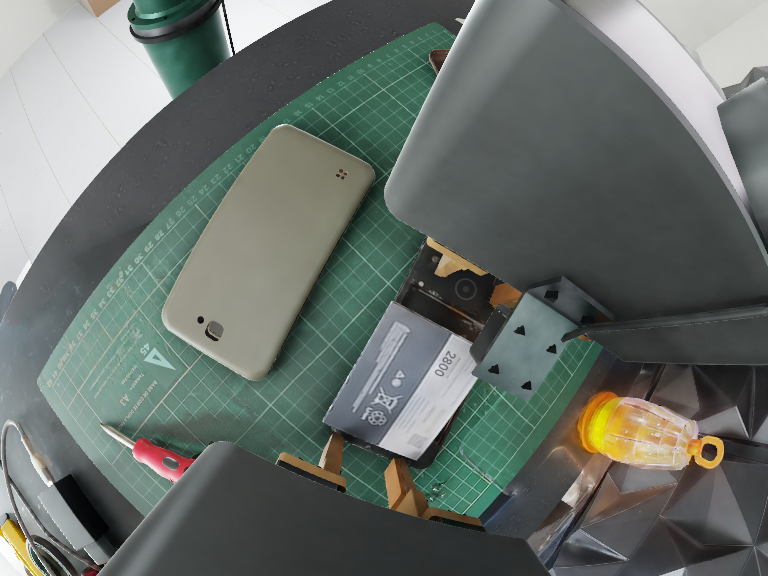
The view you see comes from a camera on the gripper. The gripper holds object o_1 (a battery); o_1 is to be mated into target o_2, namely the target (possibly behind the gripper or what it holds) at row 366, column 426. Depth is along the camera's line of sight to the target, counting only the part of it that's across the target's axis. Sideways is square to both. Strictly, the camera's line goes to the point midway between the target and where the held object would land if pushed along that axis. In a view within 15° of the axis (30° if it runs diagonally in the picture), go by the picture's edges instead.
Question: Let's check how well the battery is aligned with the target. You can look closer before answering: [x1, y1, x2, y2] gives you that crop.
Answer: [230, 230, 560, 560]
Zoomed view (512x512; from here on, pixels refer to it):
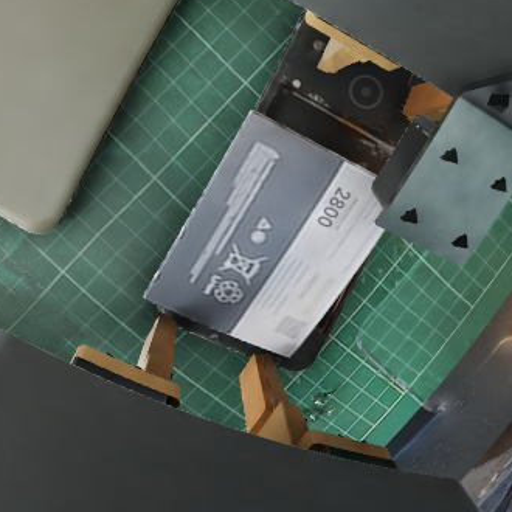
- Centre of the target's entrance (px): (305, 211)
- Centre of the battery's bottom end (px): (272, 246)
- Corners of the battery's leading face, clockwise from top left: (252, 106), (406, 190), (287, 355), (144, 292)
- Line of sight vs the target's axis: 20°
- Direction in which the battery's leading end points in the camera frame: [0.00, -0.18, 0.98]
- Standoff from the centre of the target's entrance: 18.1 mm
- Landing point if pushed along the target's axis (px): (260, 237)

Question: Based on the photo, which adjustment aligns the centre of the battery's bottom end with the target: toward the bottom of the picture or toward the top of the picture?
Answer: Up

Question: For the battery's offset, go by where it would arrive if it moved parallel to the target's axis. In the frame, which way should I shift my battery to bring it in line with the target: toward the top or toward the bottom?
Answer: top

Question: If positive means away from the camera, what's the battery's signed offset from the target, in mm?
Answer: -10.8 mm

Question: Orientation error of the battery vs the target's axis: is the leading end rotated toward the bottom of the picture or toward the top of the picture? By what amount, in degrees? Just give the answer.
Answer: Up, 20°
